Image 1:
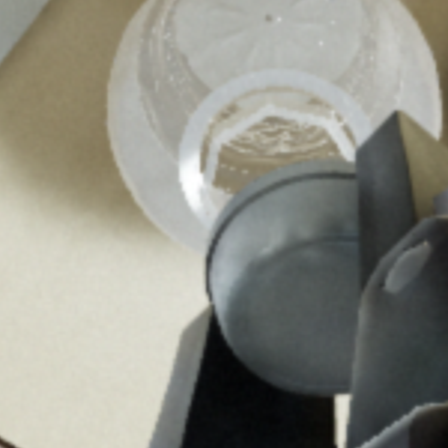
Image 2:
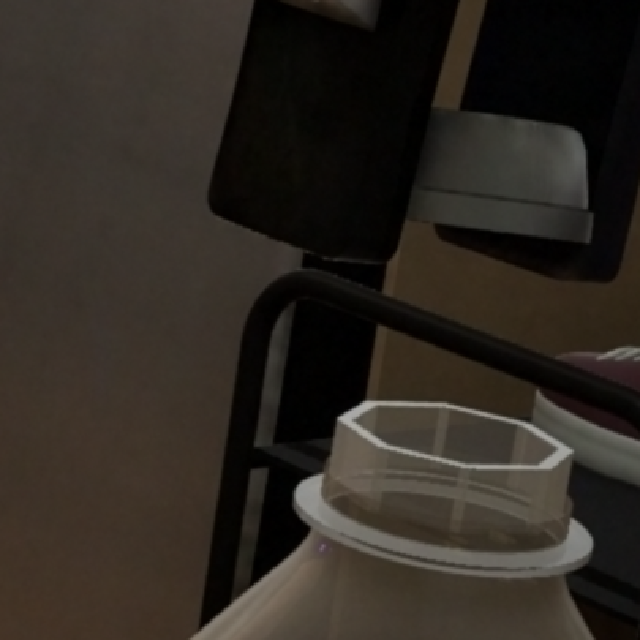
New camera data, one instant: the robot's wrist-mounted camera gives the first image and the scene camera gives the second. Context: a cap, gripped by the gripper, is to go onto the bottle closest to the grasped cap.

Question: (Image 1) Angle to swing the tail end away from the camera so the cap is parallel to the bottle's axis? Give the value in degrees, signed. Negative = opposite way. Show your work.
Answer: Leading end at (323, 262)
10 mm back along its center line: (332, 309)
If it were straight, that would be at (329, 295)
The difference has a component of 15.0 px away from the camera
At about 7.74 px/mm, that's 15.0 / 7.74 = 1.9 mm
Its tail end leans asin(1.9 / 10) = 11° that way, so its leading end points towards the camera
Answer: -11

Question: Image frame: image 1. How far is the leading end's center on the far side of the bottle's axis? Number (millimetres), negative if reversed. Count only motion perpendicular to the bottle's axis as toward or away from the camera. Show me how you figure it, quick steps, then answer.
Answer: Image 1: leading end at (323, 262), bottle at (282, 186)
Image 2: leading end at (444, 225), bottle at (455, 433)
Let g be the gap along the axis, d the offset away from image 1's camera, and s the offset to the right in image 1
s ≈ 4.3 mm
In image 1 it looks 9.9 mm out along the axis: 0.31 g + 0.95 d - 0.05 s = 9.9
In image 2 it looks 21.2 mm out along the axis: 0.97 g + 0.26 d - 0.03 s = 21.2
Solving: g = 21.0 mm, d = 3.8 mm
Answer: 3.8

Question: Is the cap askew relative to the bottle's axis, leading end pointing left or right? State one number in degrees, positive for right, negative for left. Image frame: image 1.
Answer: -1

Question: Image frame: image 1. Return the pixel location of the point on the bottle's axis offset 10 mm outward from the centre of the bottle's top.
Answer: (284, 209)

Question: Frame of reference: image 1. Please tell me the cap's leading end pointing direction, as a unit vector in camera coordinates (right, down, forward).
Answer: [-0.11, -0.51, 0.85]

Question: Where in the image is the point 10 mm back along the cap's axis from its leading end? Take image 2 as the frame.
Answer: (457, 130)

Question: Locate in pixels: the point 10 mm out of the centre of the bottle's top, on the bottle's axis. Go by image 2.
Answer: (470, 342)

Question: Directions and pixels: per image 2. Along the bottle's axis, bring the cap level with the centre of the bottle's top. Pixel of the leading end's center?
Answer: (413, 418)

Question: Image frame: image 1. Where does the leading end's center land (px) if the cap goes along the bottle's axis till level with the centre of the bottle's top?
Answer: (314, 206)
